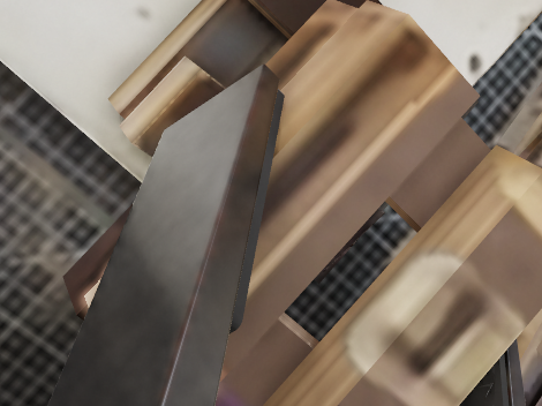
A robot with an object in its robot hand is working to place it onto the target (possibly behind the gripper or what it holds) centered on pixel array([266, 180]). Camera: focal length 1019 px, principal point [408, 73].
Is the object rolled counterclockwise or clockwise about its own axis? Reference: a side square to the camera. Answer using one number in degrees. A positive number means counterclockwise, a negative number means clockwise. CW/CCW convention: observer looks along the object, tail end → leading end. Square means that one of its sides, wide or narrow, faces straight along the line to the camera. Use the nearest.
1.4

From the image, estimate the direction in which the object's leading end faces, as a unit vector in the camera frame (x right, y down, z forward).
[-0.43, -0.20, 0.88]

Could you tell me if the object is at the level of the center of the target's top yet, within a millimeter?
No

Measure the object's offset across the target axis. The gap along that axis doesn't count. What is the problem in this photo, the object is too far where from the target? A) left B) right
A

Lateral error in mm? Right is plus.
-2.5 mm

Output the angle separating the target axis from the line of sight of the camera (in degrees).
23.9 degrees

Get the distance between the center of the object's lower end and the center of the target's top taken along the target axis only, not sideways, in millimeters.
35.0 mm

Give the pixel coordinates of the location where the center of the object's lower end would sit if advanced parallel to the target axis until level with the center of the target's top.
[255, 179]

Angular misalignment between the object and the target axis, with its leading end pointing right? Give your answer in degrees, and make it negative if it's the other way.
-0.9

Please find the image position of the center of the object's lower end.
[306, 229]
